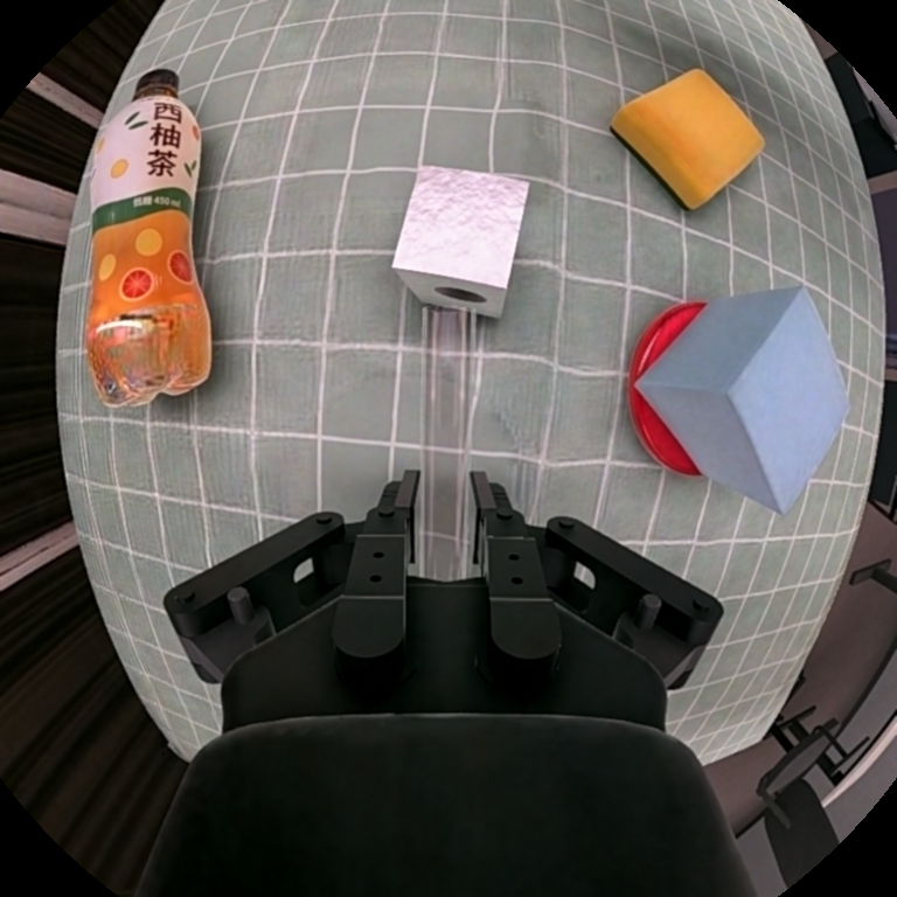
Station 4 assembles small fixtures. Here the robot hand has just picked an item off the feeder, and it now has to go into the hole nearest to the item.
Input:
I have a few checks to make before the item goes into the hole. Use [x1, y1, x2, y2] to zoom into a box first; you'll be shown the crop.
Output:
[220, 250, 530, 560]
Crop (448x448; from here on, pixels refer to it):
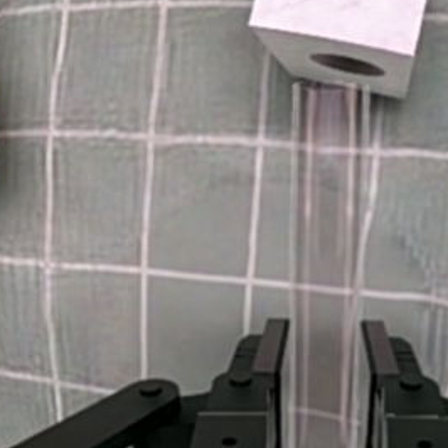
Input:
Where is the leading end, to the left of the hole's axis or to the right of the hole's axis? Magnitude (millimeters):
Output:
2.9 mm left
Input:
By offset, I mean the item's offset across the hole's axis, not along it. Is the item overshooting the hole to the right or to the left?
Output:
left
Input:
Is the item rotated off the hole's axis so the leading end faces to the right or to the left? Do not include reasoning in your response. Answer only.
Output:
left
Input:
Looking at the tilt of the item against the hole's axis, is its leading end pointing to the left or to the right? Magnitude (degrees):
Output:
11 degrees left
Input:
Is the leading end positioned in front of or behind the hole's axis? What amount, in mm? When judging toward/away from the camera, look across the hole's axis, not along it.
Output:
Hard to tell from this view: somewhere between 9.0 mm in front and 1.0 mm behind. A closer look or another angle would help.
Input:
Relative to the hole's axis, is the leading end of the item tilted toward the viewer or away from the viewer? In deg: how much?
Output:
1 degree toward
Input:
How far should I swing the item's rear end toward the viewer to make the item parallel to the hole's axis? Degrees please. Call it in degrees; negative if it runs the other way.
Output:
+1
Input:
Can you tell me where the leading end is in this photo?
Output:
[331, 85]
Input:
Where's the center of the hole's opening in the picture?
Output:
[347, 65]
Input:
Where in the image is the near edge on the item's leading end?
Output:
[332, 79]
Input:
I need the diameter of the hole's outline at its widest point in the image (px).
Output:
78
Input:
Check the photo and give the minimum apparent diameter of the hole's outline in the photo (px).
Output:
15
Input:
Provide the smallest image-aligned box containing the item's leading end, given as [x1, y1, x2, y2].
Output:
[293, 79, 369, 90]
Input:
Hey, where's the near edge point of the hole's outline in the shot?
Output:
[349, 57]
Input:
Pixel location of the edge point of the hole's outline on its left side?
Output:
[309, 56]
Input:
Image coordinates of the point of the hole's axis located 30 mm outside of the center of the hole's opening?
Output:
[322, 173]
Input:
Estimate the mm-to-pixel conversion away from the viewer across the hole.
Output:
0.7
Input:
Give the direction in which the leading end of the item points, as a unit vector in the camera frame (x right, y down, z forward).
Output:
[0.03, -0.98, -0.22]
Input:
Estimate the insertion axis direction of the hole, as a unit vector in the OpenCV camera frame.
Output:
[0.22, -0.96, -0.19]
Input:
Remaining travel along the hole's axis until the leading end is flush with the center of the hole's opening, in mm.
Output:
6.7 mm
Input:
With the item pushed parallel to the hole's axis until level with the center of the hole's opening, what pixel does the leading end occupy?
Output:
[337, 61]
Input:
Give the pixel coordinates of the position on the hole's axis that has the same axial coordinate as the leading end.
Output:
[341, 88]
